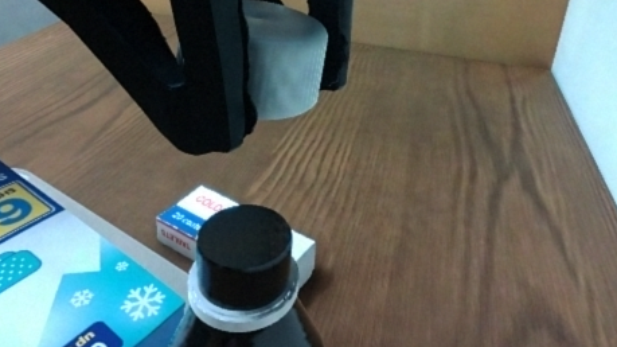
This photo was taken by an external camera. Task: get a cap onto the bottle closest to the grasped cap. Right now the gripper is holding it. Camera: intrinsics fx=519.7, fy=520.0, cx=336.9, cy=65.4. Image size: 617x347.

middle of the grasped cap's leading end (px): [247, 86]
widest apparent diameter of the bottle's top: 98 px
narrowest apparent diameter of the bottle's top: 66 px
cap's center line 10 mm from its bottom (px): [253, 42]
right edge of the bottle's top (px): [293, 231]
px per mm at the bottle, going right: 3.9
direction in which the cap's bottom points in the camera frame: [-0.19, 0.92, 0.35]
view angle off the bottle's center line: 49°
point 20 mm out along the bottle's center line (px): [246, 169]
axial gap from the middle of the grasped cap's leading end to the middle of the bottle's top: 46.2 mm
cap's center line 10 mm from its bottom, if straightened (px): [248, 42]
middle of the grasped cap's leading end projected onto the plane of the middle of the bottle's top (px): [245, 253]
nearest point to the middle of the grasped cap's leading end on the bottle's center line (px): [247, 72]
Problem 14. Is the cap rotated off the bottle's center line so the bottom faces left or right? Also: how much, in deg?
6° left
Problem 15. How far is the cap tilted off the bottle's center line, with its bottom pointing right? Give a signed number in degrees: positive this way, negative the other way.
-6
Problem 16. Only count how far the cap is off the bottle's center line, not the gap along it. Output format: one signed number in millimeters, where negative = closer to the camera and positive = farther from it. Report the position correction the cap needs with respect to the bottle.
7.2
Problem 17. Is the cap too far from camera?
No
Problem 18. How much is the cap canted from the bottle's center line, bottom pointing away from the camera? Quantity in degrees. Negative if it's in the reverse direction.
-1
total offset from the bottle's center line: 7.2 mm
